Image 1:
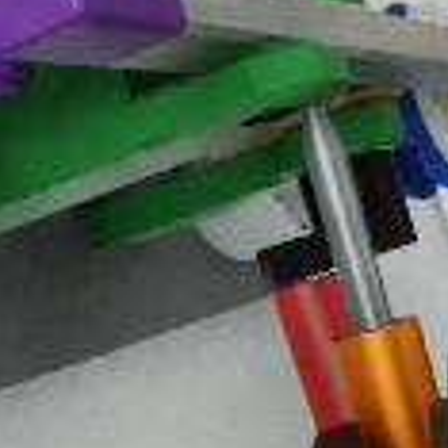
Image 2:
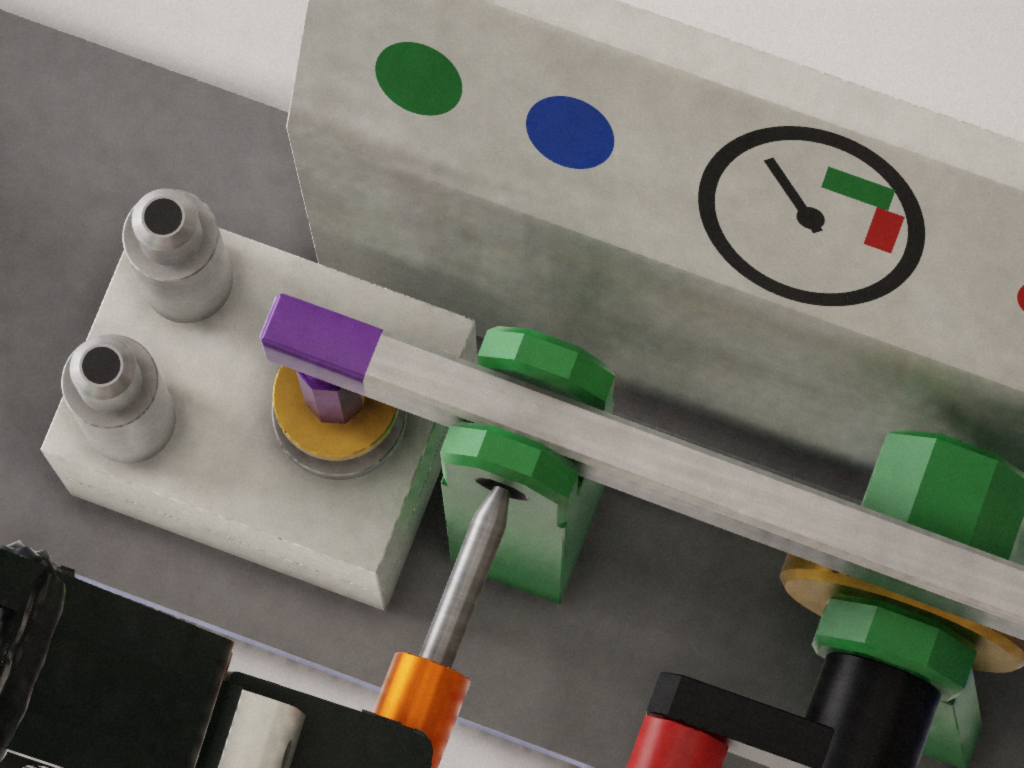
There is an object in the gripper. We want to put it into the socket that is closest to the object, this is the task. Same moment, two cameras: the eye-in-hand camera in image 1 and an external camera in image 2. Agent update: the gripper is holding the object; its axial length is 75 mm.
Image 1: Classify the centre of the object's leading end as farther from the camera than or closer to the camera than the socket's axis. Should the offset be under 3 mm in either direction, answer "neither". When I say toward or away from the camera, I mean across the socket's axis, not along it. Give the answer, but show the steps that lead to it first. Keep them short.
Image 1: leading end at (312, 109), socket at (271, 115)
Image 2: leading end at (502, 489), socket at (501, 488)
Let g be the gap along the axis, d the offset away from image 1's camera, and s the offset to the right in image 1
s ≈ 6.0 mm
In image 1 it looks 0.8 mm out along the axis: 0.99 g + 0.15 d = 0.8
In image 2 it looks 0.1 mm across the axis (right is positive): 0.93 d + 0.37 s = 0.1
Solving: g = 1.2 mm, d = -2.3 mm
=> neither
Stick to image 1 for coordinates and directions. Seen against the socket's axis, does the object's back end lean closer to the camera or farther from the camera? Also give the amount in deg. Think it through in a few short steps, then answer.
If it were straight, the object would be seen about 81° from end-on
It's seen about 82° from end-on
Its back end leans 82 - 81 = 1° farther from the camera, so its leading end points closer to the camera
=> Farther, 1°
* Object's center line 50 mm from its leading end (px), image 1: (406, 438)
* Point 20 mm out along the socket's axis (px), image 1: (311, 245)
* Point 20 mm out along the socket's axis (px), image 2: (460, 593)
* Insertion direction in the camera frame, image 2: [0.36, -0.91, 0.22]
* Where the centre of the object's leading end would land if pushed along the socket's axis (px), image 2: (504, 482)
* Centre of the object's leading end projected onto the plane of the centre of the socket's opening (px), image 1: (309, 101)
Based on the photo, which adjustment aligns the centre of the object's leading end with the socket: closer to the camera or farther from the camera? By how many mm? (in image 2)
Farther, 6.4 mm
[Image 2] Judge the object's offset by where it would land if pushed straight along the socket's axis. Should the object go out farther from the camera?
Yes
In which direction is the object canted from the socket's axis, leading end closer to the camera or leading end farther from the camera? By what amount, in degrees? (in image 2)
Closer, 1°
